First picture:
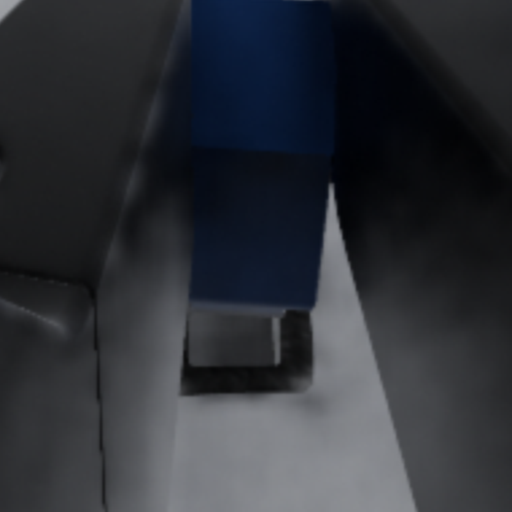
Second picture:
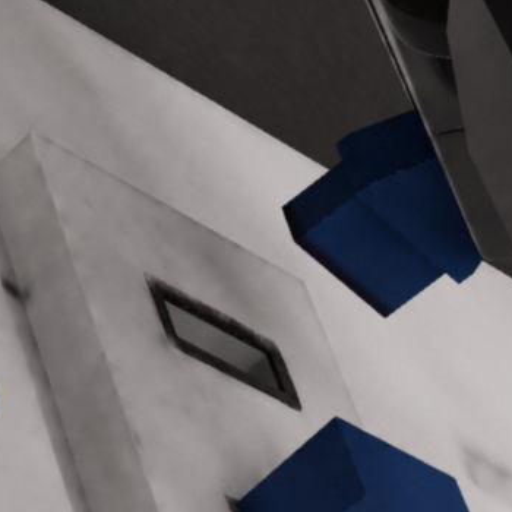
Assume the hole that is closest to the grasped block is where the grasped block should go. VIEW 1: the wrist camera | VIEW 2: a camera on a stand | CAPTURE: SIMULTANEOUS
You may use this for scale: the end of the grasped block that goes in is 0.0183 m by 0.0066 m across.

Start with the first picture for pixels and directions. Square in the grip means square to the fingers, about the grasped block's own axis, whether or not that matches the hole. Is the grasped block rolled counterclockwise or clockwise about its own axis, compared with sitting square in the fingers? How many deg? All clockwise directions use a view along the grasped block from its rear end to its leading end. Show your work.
Across its leading end, its midline runs from (198, 186) to (287, 192)
Square in the fingers, that would run from (197, 190) to (287, 187)
So it's rolled about 6° clockwise
So: Clockwise, 6 deg
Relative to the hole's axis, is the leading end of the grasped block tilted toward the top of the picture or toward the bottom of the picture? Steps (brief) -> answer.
Leading end at (242, 189)
20 mm back along its center line: (254, 105)
If it were straight, that would be at (259, 142)
The difference has a component of 38.2 px toward the top of the picture
At about 15.86 px/mm, that's 38.2 / 15.86 = 2.4 mm
Its rear end leans asin(2.4 / 20) = 7° that way, so its leading end points toward the bottom of the picture
So: Down
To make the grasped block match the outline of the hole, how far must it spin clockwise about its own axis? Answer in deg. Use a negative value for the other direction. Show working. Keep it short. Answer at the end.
Across its leading end, its midline runs from (198, 186) to (287, 192)
Matched to the hole, that would run from (197, 190) to (287, 188)
So it's rolled about 5° clockwise
So: -5
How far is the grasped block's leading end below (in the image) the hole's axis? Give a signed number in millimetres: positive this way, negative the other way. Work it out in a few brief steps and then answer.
Leading end at (242, 189), hole at (231, 244)
Gap along the axis ≈ 16.8 mm
Pushed straight in, it lands at (232, 218)
Its miss has a component of 26.0 px toward the top of the picture
Scale that way ≈ 12.24 px/mm
Offset = 26.0 / 12.24 = 2.1 mm
So: -2.1
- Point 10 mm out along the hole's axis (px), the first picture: (237, 229)
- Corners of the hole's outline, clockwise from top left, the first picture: (182, 128), (273, 126), (282, 366), (187, 367)
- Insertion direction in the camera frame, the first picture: [0.01, 0.31, 0.95]
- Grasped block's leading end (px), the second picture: (333, 263)
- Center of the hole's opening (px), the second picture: (224, 343)
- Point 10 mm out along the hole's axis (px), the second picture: (281, 291)
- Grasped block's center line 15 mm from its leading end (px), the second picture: (431, 188)
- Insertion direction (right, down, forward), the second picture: [-0.68, 0.63, 0.37]
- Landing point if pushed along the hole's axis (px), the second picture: (236, 350)
